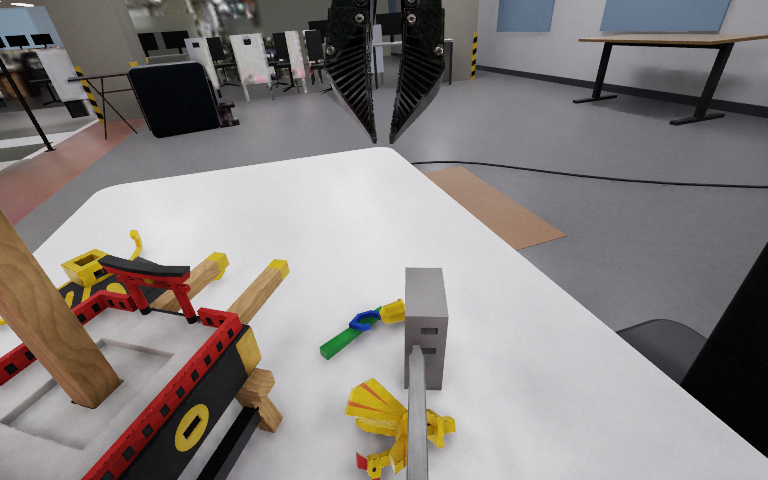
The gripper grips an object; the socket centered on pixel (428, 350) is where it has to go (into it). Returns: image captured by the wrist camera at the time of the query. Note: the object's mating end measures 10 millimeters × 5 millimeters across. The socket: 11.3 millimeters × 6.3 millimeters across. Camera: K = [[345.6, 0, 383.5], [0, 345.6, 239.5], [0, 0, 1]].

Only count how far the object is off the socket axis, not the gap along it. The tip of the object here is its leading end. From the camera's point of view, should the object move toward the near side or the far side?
Toward the far side.
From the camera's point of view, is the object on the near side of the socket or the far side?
The near side.
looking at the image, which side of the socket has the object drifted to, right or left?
left
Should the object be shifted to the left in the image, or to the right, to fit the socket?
It should be shifted to the right.
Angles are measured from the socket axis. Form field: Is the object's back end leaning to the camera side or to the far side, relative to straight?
The back end leans 9° to the camera side.
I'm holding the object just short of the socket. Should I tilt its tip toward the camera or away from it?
Toward the camera.
